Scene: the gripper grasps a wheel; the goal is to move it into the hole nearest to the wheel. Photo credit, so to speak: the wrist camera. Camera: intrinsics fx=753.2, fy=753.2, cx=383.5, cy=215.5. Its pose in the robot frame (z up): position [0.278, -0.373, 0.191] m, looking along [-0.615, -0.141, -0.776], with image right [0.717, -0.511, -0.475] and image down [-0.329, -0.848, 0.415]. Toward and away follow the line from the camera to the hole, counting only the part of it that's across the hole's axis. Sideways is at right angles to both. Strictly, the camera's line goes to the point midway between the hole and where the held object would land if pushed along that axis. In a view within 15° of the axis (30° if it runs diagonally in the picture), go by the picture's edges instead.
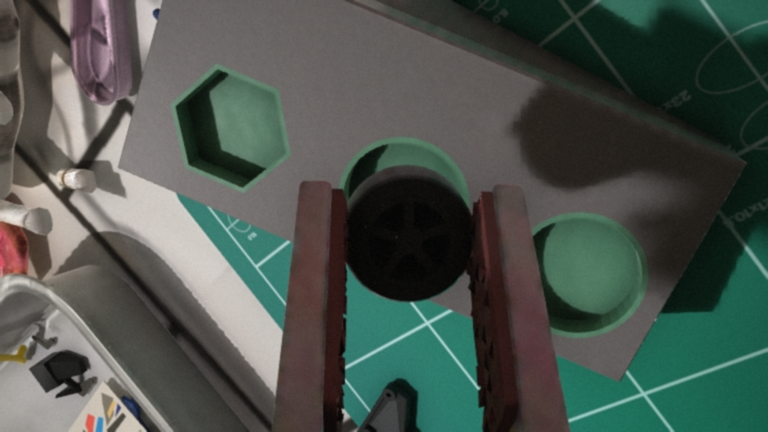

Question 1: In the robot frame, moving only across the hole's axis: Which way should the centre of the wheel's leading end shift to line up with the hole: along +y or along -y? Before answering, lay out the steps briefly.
Move right ≈ -2.6 mm, along [0.53, -0.82, -0.24]
Move to the far side ≈ 6.1 mm, along [-0.77, -0.58, 0.28]
y: -2.6 × -0.82 + 6.1 × -0.58 = -1.4 mm
Answer: -y

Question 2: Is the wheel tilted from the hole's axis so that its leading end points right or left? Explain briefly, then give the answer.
Leading end at [405, 225]
10 mm back along its center line: [408, 239]
If it were straight, that would be at [398, 242]
The difference has a component of 8.6 px right
At about 5.51 px/mm, that's 8.6 / 5.51 = 1.6 mm
Its rear end leans asin(1.6 / 10) = 9° that way, so its leading end points left
Answer: Left

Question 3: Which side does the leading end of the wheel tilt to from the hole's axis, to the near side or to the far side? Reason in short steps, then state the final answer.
Leading end at [405, 225]
10 mm back along its center line: [408, 239]
If it were straight, that would be at [398, 242]
The difference has a component of 6.5 px to the near side
At about 5.15 px/mm, that's 6.5 / 5.15 = 1.3 mm
Its rear end leans asin(1.3 / 10) = 7° that way, so its leading end points to the far side
Answer: Far side

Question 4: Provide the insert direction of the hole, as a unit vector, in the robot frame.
[-0.37, 0.04, -0.93]

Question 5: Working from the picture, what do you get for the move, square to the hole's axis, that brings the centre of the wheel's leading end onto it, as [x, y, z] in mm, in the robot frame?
[-6.1, -1.4, 2.3]

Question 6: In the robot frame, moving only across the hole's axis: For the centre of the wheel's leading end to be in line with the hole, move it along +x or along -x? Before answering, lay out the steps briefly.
Move right ≈ -2.6 mm, along [0.53, -0.82, -0.24]
Move to the far side ≈ 6.1 mm, along [-0.77, -0.58, 0.28]
x: -2.6 × 0.53 + 6.1 × -0.77 = -6.1 mm
Answer: -x

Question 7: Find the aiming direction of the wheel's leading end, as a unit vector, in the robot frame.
[-0.54, 0.09, -0.84]

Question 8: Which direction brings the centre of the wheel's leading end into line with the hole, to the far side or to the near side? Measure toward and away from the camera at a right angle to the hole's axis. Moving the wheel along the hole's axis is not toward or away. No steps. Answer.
Far side

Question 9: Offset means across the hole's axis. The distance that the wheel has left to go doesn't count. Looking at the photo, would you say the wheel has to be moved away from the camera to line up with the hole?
Yes
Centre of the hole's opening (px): [402, 202]
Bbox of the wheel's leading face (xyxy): [343, 164, 467, 284]
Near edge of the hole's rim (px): [427, 148]
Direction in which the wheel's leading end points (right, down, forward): [-0.03, -0.25, 0.97]
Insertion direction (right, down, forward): [0.16, -0.30, 0.94]
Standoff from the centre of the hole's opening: 30.8 mm
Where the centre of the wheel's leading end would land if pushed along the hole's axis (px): [423, 184]
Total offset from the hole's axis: 6.6 mm
